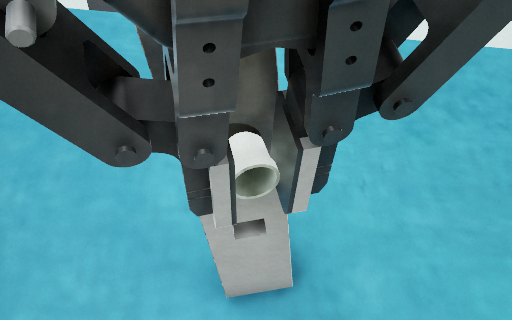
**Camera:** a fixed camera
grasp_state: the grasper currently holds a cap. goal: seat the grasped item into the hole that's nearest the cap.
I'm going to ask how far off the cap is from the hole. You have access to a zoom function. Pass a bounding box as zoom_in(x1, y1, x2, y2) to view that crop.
zoom_in(170, 90, 300, 220)
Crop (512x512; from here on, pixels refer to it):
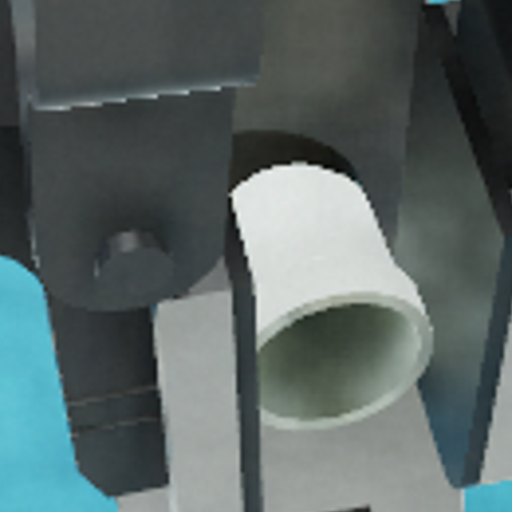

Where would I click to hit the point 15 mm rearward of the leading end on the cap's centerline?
(327, 346)

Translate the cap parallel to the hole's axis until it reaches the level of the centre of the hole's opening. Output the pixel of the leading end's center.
(277, 178)

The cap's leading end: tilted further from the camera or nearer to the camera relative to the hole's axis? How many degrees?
Further, 4 degrees

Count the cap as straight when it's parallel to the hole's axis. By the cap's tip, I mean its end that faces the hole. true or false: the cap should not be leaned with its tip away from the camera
true

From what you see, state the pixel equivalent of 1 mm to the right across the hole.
11.4

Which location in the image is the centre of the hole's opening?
(247, 209)

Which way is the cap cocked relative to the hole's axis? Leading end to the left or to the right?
Left

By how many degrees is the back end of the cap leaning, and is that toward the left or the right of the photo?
7°, toward the right.

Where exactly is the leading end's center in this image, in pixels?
(283, 214)

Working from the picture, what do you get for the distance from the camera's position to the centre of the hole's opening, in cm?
18.5 cm

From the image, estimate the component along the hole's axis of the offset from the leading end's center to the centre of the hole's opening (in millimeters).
4 mm
